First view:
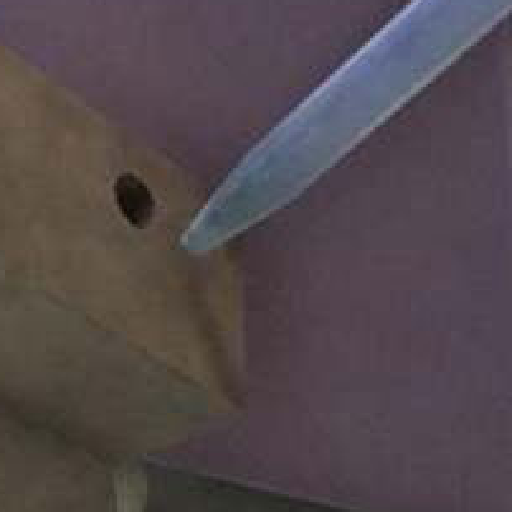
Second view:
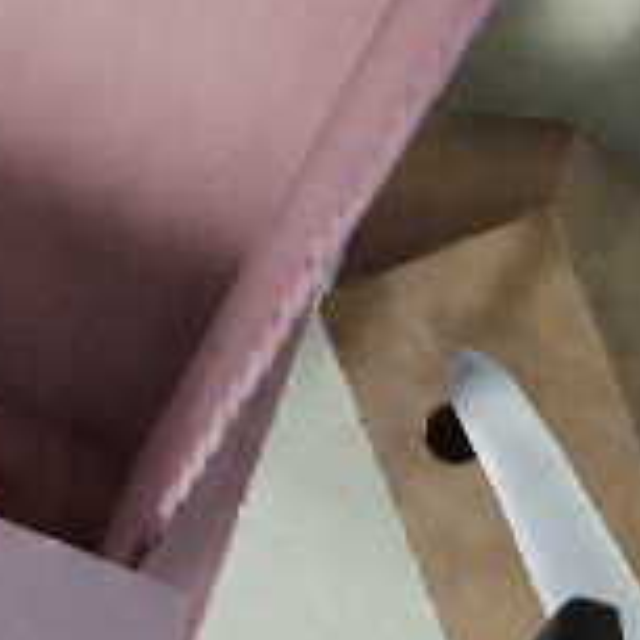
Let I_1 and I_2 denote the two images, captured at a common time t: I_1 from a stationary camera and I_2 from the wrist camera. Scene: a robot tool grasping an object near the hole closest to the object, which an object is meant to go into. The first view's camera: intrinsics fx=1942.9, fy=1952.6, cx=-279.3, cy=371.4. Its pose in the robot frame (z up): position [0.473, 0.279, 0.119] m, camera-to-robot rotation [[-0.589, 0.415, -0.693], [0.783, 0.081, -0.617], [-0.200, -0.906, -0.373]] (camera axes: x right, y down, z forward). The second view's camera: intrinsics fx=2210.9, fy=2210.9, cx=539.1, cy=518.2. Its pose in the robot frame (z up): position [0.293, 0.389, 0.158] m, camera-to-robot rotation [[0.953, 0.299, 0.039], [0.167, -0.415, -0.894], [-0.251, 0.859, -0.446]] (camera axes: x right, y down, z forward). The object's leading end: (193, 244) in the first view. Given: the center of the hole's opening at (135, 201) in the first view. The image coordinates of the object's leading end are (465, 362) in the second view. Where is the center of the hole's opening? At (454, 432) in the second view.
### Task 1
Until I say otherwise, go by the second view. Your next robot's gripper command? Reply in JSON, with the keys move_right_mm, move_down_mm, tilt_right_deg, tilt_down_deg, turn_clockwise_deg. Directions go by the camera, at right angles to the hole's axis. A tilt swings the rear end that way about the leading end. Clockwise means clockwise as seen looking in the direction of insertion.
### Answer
{"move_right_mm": -1.1, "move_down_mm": 7.2, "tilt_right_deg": -7, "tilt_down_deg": -17, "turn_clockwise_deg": 0}
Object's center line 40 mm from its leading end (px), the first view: (428, 29)
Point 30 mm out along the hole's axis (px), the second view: (455, 420)
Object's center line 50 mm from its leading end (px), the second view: (537, 502)
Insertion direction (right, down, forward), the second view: [-0.04, 0.00, 1.00]
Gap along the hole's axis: 2.9 mm
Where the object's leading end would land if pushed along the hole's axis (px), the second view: (464, 364)
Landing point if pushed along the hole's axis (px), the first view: (173, 253)

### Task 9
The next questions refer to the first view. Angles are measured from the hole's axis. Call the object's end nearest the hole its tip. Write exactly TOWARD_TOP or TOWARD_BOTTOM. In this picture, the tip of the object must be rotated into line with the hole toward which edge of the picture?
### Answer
TOWARD_TOP
